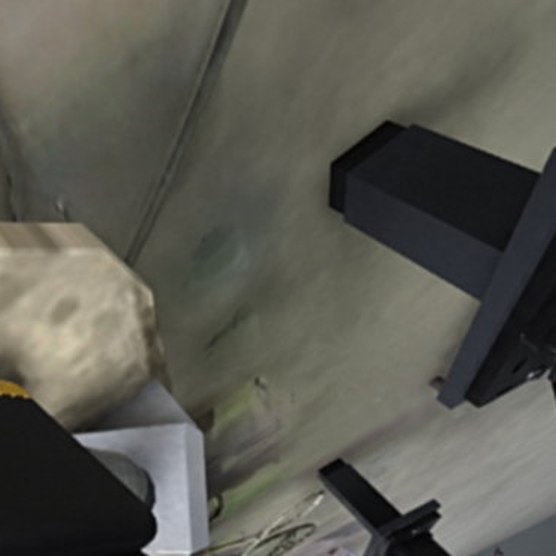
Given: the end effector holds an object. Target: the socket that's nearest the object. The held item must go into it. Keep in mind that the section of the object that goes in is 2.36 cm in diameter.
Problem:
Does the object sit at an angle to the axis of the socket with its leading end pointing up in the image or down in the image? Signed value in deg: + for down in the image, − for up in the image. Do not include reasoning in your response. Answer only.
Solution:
1
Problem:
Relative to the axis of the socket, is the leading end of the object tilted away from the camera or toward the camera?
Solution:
Toward
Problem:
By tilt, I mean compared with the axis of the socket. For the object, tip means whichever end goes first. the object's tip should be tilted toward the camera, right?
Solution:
no
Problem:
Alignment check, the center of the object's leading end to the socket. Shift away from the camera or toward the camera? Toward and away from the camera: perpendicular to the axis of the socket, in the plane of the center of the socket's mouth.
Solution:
Away
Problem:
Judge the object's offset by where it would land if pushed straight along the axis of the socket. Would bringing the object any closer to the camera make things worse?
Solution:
Yes
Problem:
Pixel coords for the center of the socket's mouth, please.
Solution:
[119, 494]
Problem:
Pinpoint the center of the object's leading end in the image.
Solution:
[126, 487]
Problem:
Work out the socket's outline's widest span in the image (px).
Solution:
72 px
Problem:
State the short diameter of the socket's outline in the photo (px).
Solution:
69 px
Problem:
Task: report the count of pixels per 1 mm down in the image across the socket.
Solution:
2.7
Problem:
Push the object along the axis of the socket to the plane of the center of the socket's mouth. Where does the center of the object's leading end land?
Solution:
[132, 487]
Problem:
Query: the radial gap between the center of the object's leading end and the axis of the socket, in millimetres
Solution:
5.8 mm
